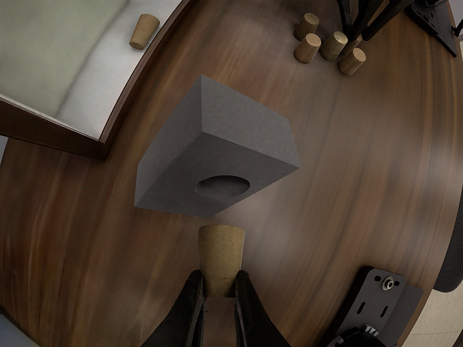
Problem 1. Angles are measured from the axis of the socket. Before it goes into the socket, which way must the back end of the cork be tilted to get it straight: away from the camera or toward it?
The back end must be tilted 2° away from the camera.
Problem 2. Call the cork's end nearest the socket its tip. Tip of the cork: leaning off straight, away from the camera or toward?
Away
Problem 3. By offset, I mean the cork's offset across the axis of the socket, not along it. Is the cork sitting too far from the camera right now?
Yes
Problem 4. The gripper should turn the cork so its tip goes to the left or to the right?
So the tip goes to the left.
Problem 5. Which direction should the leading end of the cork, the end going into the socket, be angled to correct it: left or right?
left
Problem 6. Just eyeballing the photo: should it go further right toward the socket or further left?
It should go further right.
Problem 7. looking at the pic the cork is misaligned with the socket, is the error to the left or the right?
to the left
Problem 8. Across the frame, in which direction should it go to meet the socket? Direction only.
right
